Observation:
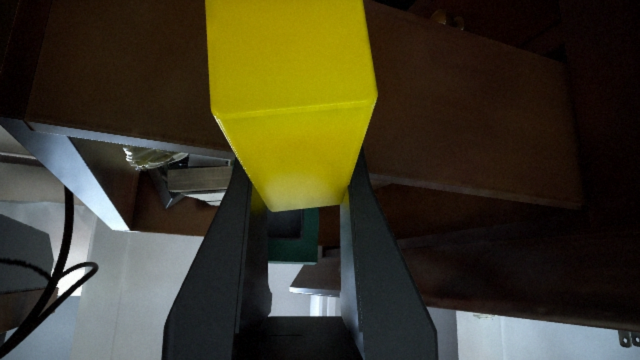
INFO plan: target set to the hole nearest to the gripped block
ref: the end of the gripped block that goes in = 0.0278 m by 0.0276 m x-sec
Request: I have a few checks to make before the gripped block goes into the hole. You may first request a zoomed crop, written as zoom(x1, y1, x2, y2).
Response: zoom(180, 10, 490, 320)
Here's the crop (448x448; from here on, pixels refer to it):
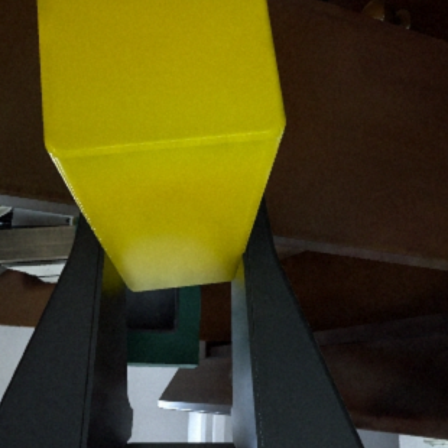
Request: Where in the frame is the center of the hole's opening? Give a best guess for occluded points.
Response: (140, 292)
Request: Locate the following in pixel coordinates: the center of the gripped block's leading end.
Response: (177, 234)
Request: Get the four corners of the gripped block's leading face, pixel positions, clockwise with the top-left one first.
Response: (118, 188), (223, 177), (238, 281), (127, 293)
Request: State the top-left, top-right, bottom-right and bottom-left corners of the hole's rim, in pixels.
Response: (105, 255), (177, 258), (175, 330), (100, 327)
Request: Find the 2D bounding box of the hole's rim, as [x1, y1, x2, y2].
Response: [100, 255, 177, 330]
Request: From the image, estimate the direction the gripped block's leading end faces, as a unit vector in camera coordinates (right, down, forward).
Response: [-0.02, 0.25, 0.97]
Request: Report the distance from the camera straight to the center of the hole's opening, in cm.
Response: 23.0 cm
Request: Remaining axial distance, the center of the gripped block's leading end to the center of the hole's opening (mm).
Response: Hard to tell when looking along the axis: probably 71 to 95 mm. A look from the side would help.
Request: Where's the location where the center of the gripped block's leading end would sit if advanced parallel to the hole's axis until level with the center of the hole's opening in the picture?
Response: (169, 291)
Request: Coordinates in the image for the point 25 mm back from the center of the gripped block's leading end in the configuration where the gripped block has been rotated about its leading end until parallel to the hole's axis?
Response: (181, 202)
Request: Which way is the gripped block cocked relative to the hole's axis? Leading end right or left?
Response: Right
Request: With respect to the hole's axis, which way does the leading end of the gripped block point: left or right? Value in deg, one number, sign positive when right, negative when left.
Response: 3
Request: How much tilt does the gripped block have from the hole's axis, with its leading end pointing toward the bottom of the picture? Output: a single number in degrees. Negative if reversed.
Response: 0
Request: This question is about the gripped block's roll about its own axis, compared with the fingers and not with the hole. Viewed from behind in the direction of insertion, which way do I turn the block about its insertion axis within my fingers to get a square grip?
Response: Clockwise
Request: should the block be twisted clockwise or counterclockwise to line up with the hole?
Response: clockwise
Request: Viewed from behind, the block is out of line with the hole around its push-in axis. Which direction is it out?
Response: Counterclockwise
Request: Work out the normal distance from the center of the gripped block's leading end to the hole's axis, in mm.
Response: 11.9
